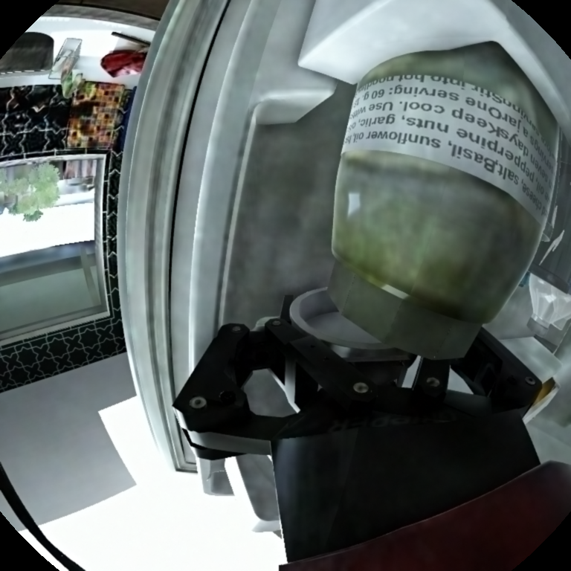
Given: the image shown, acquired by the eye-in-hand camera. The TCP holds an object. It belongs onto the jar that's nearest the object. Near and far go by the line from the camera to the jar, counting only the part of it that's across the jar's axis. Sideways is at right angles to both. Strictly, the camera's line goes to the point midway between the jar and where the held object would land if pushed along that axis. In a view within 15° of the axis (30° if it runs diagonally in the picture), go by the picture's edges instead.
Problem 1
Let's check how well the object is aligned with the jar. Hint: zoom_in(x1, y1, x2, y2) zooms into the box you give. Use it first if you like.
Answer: zoom_in(230, 140, 530, 440)
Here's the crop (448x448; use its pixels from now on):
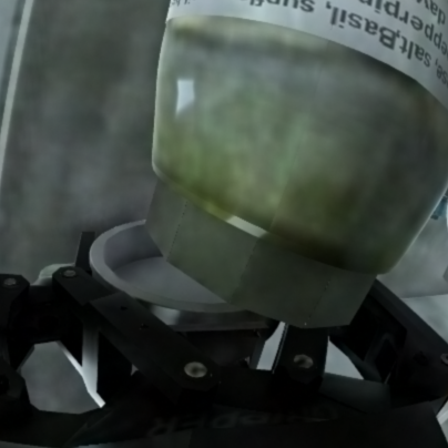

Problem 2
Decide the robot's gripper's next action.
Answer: Tilt the object's rear end 12° left, pivoting on its leading end. Move the object 19 mm right and 22 mm closer to the camera. Then guide it straight on.

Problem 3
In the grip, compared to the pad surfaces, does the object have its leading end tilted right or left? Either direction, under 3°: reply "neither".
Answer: neither
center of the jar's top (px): (256, 253)
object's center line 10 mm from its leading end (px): (189, 277)
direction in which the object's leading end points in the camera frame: [0.01, -0.94, -0.34]
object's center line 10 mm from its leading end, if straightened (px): (183, 276)
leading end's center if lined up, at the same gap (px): (233, 303)
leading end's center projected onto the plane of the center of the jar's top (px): (208, 209)
